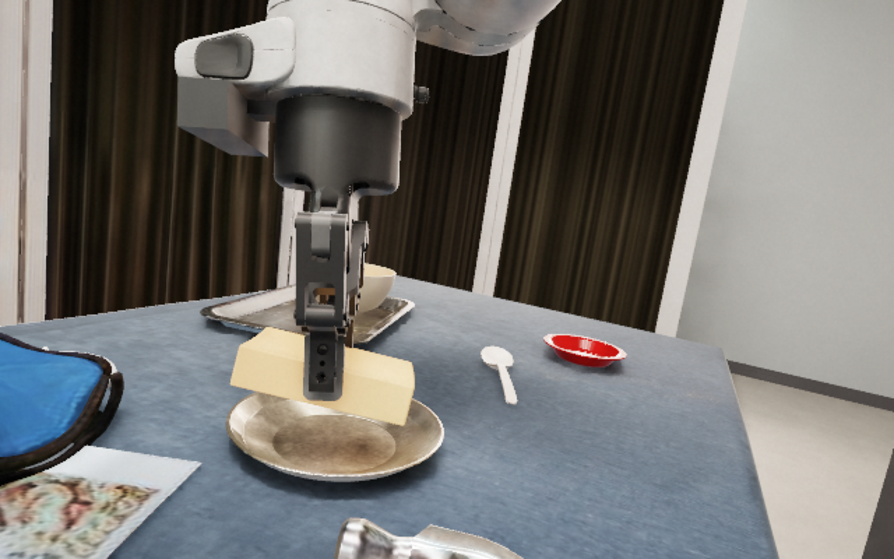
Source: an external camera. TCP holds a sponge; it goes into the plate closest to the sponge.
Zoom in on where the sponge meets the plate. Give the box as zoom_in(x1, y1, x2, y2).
zoom_in(80, 99, 540, 559)
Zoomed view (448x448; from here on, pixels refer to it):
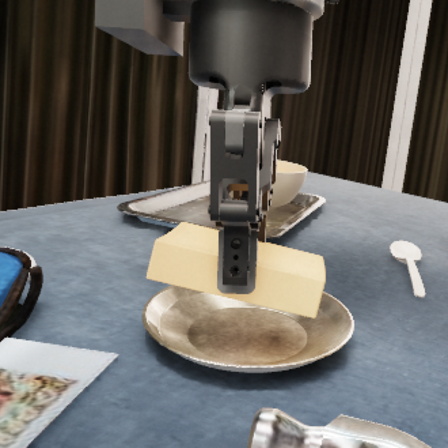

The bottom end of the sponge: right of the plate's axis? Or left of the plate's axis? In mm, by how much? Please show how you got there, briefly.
Lower end at (239, 283), plate at (252, 311)
Gap along the axis ≈ 21.9 mm
Pushed straight in, it lands at (236, 315)
Its miss has a component of 16.0 px left
Scale that way ≈ 1.54 px/mm
Offset = 16.0 / 1.54 = 10.4 mm
Answer: Left, 10.4 mm

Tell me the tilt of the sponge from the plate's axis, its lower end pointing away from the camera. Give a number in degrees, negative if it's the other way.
-5

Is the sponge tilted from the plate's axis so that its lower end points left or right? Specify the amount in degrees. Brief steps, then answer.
Lower end at (239, 283)
10 mm back along its center line: (243, 268)
If it were straight, that would be at (241, 268)
The difference has a component of 2.2 px right
At about 1.58 px/mm, that's 2.2 / 1.58 = 1.4 mm
Its top leans asin(1.4 / 10) = 8° that way, so its lower end points left
Answer: Left, 8°

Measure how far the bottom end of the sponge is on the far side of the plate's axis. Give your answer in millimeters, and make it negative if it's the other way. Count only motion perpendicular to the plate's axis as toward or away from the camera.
-6.3

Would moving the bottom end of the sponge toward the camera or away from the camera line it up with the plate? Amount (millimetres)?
Away, 6.3 mm
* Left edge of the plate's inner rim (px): (148, 305)
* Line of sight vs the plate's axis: 65°
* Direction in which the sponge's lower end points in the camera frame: [-0.26, 0.96, 0.04]
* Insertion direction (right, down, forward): [-0.14, 0.98, 0.15]
